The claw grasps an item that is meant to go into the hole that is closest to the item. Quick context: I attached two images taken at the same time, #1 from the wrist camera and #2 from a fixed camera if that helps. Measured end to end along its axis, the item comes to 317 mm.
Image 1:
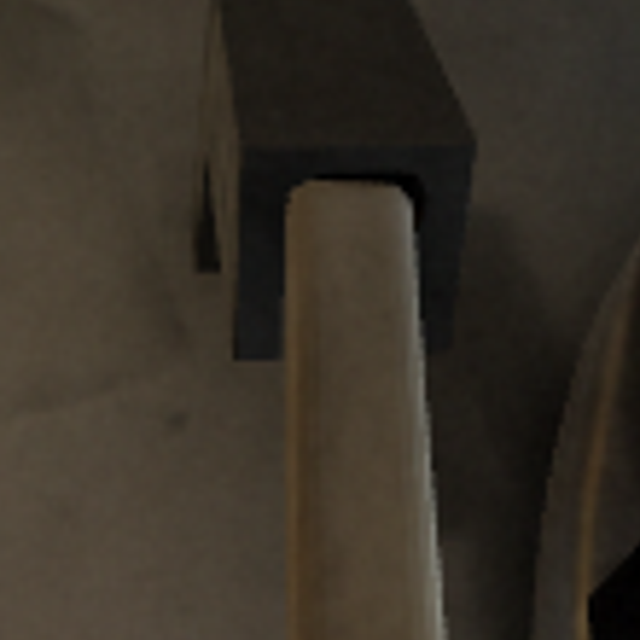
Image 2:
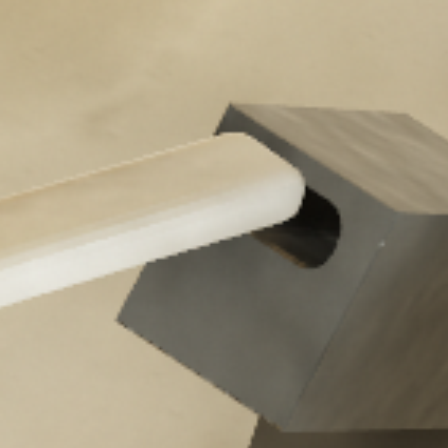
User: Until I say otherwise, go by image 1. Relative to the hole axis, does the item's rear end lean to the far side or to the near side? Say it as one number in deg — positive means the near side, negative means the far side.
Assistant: -16
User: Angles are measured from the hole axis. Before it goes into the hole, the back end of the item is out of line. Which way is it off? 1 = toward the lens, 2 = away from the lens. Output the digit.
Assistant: 2
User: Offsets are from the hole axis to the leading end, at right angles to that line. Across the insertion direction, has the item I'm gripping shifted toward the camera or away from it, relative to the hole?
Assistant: It has shifted toward the camera.
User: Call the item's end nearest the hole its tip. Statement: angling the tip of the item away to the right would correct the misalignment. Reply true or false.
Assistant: false
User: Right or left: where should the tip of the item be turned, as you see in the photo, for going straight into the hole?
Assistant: left
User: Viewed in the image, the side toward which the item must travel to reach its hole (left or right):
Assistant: Right
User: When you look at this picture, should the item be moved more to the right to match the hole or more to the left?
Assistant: right
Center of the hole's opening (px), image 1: [364, 205]
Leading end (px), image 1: [348, 191]
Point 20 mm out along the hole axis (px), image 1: [393, 300]
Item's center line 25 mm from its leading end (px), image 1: [354, 367]
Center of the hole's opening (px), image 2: [288, 217]
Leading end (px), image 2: [272, 171]
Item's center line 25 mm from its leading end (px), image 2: [150, 210]
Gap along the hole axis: 4.8 mm
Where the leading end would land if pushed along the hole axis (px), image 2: [288, 172]
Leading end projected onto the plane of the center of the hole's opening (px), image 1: [342, 171]
